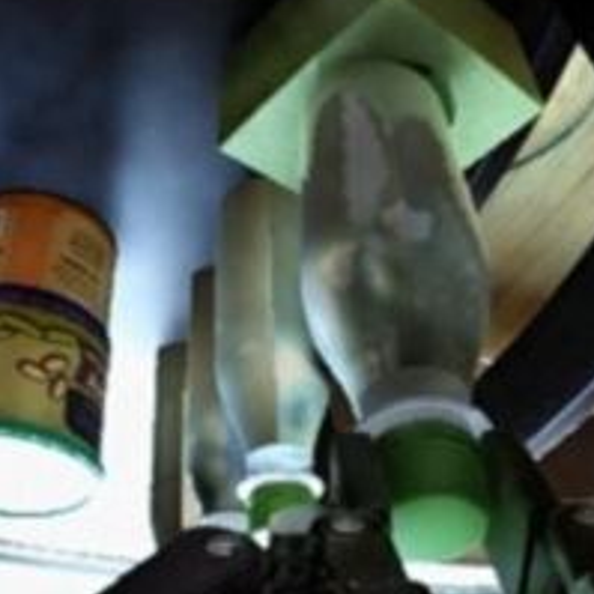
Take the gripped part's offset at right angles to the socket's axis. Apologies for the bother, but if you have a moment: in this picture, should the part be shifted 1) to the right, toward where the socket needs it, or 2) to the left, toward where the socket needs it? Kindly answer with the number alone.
1

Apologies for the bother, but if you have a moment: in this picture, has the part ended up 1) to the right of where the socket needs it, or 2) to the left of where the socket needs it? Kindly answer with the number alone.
2

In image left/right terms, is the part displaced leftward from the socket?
Yes

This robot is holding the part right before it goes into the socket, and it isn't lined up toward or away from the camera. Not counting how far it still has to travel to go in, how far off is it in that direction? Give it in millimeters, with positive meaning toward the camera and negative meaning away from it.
+2.7 mm

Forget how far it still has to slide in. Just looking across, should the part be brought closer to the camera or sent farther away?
farther away

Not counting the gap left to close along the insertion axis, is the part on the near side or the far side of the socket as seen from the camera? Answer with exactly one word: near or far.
near

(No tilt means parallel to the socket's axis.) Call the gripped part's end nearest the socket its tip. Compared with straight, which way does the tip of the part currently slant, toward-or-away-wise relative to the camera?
Away from the camera
